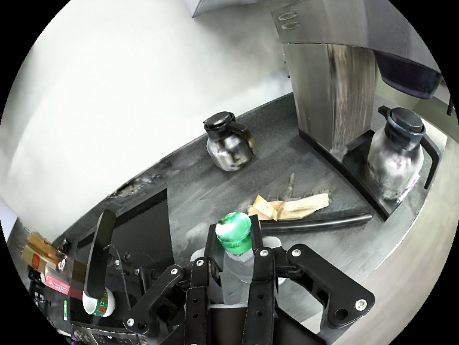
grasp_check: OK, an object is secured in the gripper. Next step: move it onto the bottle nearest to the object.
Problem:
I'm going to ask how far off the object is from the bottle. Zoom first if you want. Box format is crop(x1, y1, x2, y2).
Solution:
crop(170, 210, 270, 310)
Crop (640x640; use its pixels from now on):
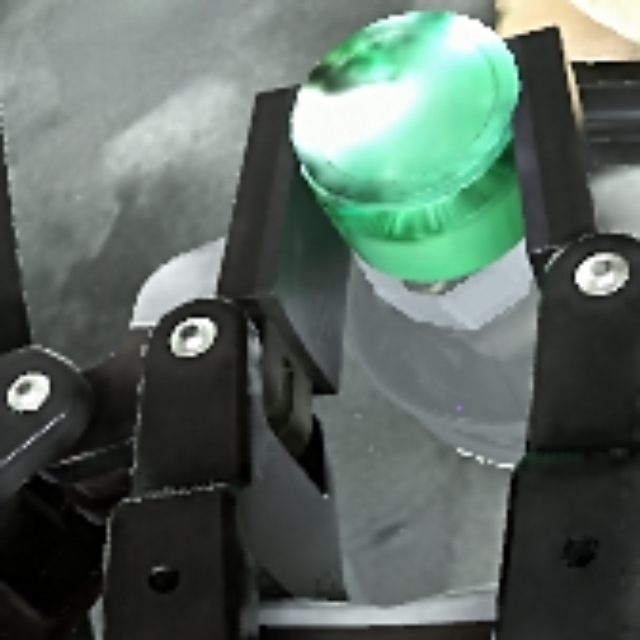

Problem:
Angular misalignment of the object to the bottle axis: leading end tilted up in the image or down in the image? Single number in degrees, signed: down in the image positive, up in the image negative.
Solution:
12

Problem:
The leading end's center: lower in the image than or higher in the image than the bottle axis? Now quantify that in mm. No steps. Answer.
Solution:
higher, 2.7 mm

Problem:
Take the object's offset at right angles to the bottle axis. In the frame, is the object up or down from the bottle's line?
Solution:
It's up from the line in the frame.
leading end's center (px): (442, 185)
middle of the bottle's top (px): (430, 224)
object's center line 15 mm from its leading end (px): (410, 123)
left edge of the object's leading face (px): (336, 196)
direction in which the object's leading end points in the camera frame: [0.31, 0.80, 0.51]
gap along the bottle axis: 7.9 mm
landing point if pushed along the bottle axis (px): (459, 203)
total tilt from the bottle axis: 12°
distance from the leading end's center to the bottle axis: 5.1 mm
